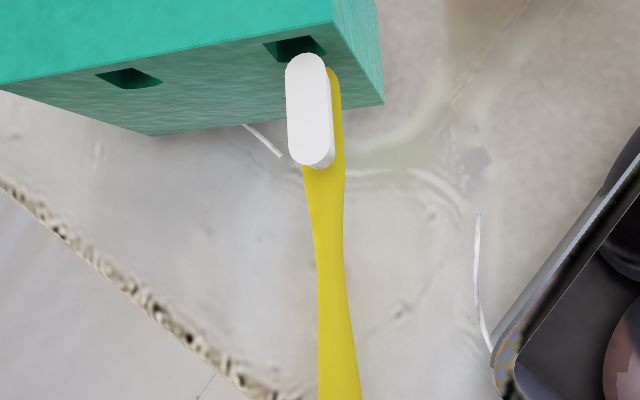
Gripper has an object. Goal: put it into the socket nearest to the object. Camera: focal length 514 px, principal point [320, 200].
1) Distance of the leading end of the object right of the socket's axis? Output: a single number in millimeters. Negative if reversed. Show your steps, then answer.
Leading end at [311, 62], socket at [295, 50]
Gap along the axis ≈ 2.8 mm
Pushed straight in, it lands at [310, 51]
Its miss has a component of 14.9 px right
Scale that way ≈ 3.76 px/mm
Offset = 14.9 / 3.76 = 4.0 mm
Answer: +4.0

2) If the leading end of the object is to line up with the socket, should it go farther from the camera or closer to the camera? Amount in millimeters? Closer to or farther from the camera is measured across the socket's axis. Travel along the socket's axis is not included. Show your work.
Leading end at [311, 62], socket at [295, 50]
Gap along the axis ≈ 2.8 mm
Pushed straight in, it lands at [310, 51]
Its miss has a component of 2.2 px farther from the camera
Scale that way ≈ 1.43 px/mm
Offset = 2.2 / 1.43 = 1.5 mm
Answer: closer, 1.5 mm

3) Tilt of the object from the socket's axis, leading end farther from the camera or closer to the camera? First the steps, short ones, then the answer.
If it were straight, the object would be seen about 70° from end-on
It's seen about 63° from end-on
Its back end leans 70 - 63 = 7° closer to the camera, so its leading end points farther from the camera
Answer: farther

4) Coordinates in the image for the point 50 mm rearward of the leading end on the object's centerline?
[323, 248]

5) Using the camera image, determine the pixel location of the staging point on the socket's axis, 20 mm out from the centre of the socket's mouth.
[300, 124]

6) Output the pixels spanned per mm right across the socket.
3.8

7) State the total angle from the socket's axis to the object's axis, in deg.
7°
